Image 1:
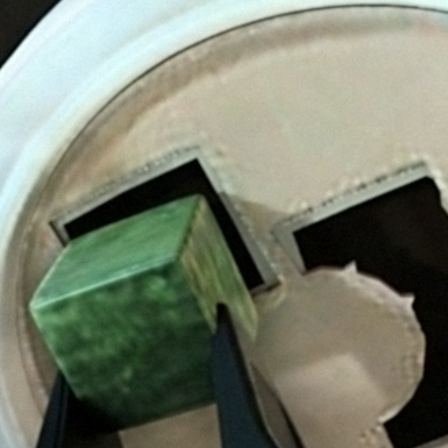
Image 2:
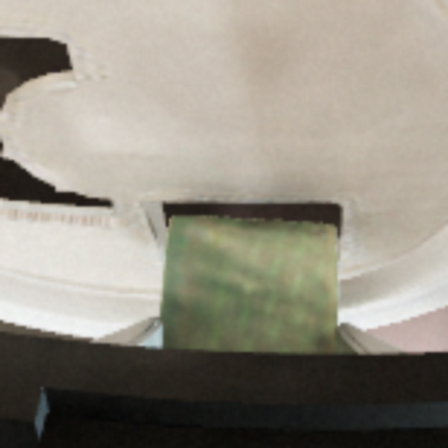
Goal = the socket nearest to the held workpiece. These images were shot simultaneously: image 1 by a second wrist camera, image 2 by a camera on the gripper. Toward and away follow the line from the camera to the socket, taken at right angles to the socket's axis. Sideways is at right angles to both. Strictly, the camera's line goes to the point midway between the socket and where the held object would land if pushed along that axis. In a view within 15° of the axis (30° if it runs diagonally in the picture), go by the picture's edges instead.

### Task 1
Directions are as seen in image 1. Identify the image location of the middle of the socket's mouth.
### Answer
(162, 253)
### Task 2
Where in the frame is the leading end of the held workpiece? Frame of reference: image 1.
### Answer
(165, 277)
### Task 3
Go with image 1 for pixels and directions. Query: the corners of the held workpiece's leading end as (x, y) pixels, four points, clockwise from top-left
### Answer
(68, 238), (203, 188), (260, 315), (130, 357)
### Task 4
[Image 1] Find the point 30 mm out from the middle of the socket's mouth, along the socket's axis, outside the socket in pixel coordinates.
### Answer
(131, 324)
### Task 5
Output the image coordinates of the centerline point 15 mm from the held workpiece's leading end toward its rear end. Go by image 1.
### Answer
(151, 312)
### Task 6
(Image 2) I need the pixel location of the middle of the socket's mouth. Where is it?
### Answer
(247, 241)
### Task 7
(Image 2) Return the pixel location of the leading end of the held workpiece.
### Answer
(249, 250)
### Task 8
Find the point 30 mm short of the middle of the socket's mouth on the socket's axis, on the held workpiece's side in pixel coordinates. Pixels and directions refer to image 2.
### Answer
(241, 386)
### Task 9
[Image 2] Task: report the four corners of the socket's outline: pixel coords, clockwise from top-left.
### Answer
(138, 200), (343, 201), (342, 274), (167, 273)
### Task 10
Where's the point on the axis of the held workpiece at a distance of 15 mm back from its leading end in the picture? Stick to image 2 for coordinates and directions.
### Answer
(246, 322)
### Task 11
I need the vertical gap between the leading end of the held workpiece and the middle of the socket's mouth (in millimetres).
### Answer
3.4
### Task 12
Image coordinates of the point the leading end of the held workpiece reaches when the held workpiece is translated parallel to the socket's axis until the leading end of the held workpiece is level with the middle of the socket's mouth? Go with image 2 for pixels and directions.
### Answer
(250, 234)
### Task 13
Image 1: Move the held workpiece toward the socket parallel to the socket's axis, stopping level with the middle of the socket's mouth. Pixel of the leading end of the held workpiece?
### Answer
(168, 269)
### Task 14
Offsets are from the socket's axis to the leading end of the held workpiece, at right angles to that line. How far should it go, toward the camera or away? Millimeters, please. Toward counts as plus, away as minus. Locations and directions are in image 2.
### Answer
-3.7 mm
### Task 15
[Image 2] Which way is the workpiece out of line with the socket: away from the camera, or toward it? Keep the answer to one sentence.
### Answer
It is out of line toward the camera.
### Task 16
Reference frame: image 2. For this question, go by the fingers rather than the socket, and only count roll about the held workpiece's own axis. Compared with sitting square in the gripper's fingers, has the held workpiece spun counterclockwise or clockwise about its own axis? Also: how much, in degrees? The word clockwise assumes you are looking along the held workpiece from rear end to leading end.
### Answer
2.4 degrees clockwise
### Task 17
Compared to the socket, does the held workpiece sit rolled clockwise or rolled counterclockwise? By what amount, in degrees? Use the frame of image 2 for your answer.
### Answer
7.1 degrees clockwise
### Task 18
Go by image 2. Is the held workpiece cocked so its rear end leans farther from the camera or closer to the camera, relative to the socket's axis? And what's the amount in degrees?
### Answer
0.3 degrees closer
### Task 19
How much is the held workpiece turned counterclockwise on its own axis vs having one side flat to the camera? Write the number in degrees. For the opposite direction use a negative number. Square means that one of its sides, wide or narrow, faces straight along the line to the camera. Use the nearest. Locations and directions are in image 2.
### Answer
-1.7
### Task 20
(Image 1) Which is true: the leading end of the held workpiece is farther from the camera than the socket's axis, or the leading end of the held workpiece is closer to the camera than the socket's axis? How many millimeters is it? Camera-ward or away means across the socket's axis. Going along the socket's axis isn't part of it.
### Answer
2.9 mm farther
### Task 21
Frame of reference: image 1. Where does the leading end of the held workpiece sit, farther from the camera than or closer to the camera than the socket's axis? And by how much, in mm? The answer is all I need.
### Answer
2.9 mm farther
